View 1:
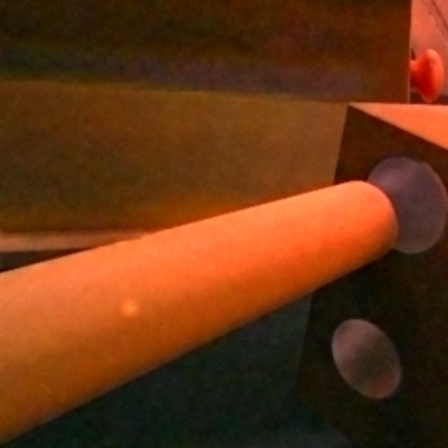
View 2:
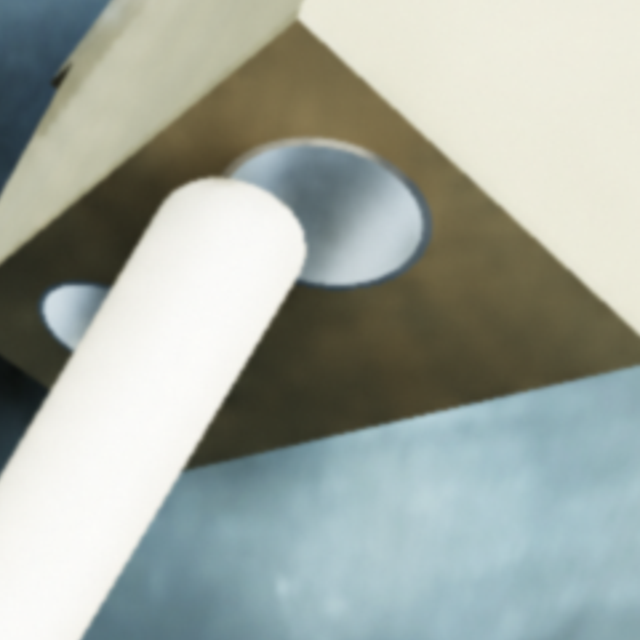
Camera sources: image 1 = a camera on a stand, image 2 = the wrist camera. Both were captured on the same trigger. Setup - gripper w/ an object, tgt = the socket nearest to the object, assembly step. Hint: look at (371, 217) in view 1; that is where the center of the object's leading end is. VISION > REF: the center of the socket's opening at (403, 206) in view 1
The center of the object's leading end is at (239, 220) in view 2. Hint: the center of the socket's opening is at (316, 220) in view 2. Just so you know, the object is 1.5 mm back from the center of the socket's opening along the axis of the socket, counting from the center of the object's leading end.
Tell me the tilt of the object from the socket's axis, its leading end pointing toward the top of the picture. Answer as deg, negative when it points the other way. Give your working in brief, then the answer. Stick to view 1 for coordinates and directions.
Leading end at (371, 217)
30 mm back along its center line: (204, 282)
If it were straight, that would be at (205, 267)
The difference has a component of 14.0 px toward the bottom of the picture
At about 7.98 px/mm, that's 14.0 / 7.98 = 1.8 mm
Its rear end leans asin(1.8 / 30) = 3° that way, so its leading end points toward the top of the picture
So: 3

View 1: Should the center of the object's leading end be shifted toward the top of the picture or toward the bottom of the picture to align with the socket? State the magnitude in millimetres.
0.3 mm up

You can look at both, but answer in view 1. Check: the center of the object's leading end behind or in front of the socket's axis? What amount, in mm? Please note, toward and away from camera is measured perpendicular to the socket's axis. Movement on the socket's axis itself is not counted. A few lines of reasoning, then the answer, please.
View 1: leading end at (371, 217), socket at (403, 206)
View 2: leading end at (239, 220), socket at (316, 220)
Let g be the gap along the axis, d the offset away from view 1's camera, and s the offset downward in view 1
s ≈ 0.3 mm
In view 1 it looks 6.0 mm out along the axis: 0.63 g + 0.77 d = 6.0
In view 2 it looks -6.5 mm across the axis (right is positive): -0.99 d + 0.16 s = -6.5
Solving: g = 1.4 mm, d = 6.6 mm
So: 6.6 mm behind

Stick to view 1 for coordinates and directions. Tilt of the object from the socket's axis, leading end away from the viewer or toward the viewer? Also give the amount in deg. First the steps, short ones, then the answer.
If it were straight, the object would be seen about 43° from end-on
It's seen about 47° from end-on
Its rear end leans 47 - 43 = 4° away from the viewer, so its leading end points toward the viewer
So: 4° toward
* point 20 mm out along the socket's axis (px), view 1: (314, 232)
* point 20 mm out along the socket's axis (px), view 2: (221, 403)
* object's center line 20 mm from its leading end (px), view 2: (136, 400)
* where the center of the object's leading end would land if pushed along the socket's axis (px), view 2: (246, 207)
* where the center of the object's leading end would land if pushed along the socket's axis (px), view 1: (377, 215)
